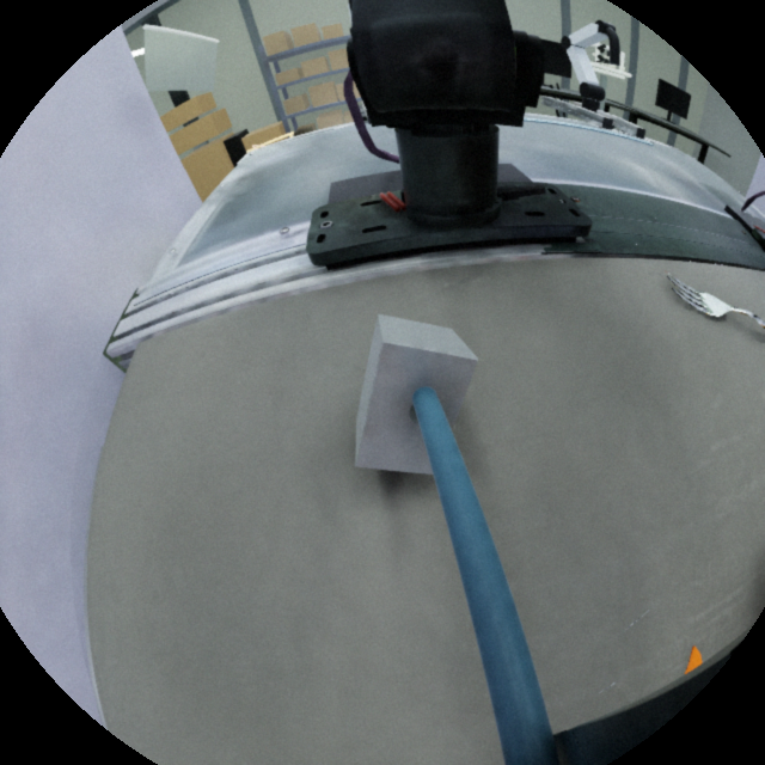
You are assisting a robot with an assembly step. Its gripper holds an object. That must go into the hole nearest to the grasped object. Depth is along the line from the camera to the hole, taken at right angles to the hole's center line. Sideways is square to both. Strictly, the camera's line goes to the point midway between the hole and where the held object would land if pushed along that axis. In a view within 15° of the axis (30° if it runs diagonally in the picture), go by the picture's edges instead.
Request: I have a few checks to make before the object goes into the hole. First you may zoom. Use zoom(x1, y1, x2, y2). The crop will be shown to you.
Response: zoom(330, 340, 480, 490)
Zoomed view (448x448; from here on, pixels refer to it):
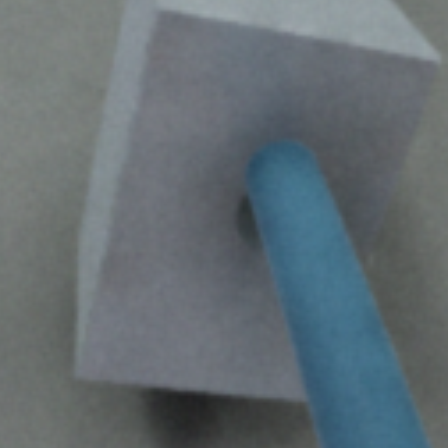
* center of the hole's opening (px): (284, 216)
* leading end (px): (278, 166)
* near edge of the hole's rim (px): (270, 176)
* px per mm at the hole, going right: 10.9
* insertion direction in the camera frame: [-0.06, -0.45, 0.89]
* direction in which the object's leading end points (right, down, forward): [-0.08, -0.50, 0.86]
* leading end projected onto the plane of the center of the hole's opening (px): (277, 164)
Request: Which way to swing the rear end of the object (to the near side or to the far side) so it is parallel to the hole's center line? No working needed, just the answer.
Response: near side
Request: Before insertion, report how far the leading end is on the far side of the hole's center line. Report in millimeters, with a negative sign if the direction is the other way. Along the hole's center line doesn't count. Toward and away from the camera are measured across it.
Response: -5.5
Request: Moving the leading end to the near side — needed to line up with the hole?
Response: no
